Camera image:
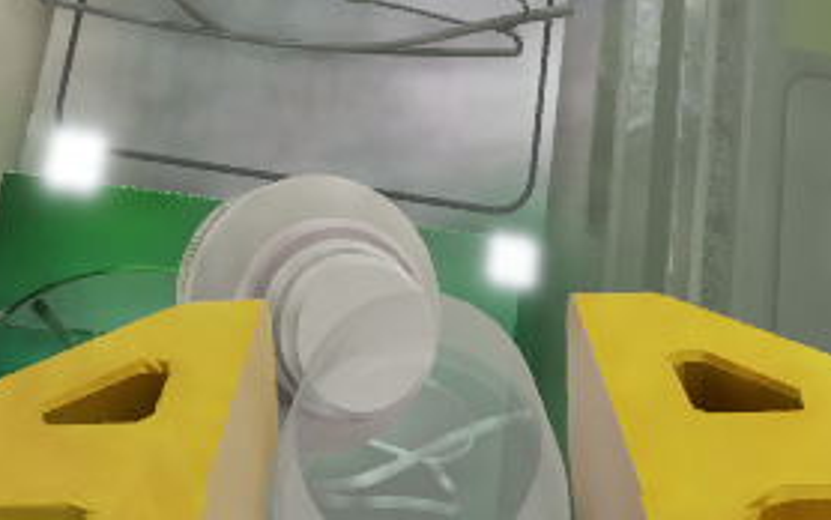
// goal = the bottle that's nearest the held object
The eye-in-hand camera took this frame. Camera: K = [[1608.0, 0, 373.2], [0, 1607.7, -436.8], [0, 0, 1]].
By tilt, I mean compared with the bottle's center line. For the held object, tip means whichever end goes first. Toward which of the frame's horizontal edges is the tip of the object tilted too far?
Toward the top edge

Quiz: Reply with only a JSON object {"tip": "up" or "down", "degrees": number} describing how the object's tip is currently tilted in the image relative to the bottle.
{"tip": "up", "degrees": 3}

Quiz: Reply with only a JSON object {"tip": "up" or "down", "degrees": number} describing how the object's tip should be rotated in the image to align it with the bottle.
{"tip": "down", "degrees": 3}

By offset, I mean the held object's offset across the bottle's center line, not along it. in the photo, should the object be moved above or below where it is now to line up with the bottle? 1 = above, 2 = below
1

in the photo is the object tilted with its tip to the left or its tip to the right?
right

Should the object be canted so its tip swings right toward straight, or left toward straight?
Left

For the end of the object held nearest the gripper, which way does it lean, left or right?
left
